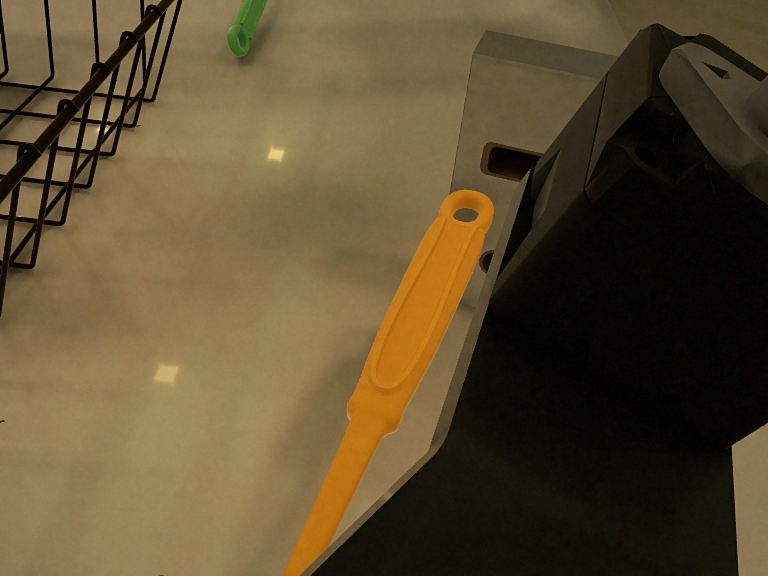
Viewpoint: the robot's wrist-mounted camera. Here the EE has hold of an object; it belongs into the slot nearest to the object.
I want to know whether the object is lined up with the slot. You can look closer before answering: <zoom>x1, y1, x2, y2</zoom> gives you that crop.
<zoom>380, 100, 620, 340</zoom>
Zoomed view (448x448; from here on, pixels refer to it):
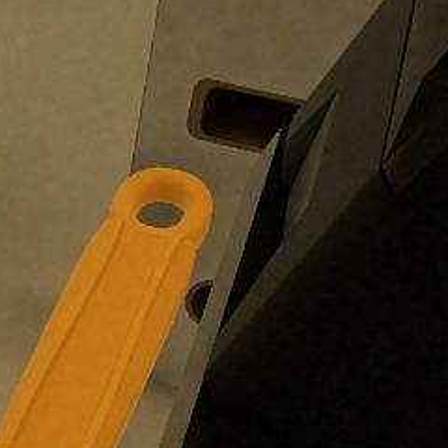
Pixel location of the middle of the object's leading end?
(176, 180)
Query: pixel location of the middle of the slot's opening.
(258, 122)
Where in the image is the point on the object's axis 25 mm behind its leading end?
(141, 255)
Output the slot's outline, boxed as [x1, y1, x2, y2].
[200, 87, 318, 155]
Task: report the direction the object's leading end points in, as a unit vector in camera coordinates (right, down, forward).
[0.33, -0.62, 0.71]
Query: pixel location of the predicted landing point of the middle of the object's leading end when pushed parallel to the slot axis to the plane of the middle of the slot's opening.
(202, 117)
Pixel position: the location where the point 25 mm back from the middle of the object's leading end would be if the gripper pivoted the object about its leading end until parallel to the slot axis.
(146, 253)
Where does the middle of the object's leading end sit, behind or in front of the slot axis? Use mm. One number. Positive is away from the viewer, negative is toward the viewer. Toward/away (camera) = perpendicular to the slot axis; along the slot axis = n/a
+3
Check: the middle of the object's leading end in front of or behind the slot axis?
Behind
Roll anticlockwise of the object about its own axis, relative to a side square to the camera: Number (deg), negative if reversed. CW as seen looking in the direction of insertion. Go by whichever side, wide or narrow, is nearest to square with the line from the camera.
+12.3
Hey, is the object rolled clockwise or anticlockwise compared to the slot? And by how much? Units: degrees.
0.4 degrees anticlockwise
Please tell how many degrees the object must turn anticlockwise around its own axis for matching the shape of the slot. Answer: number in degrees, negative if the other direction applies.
-0.4
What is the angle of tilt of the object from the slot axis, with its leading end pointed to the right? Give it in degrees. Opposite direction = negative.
+1.8
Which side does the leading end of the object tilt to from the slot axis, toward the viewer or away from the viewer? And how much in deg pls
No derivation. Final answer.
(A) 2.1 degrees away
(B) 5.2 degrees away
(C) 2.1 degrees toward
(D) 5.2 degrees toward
C
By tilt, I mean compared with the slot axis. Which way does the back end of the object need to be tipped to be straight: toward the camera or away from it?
The back end needs to be tipped toward the camera.
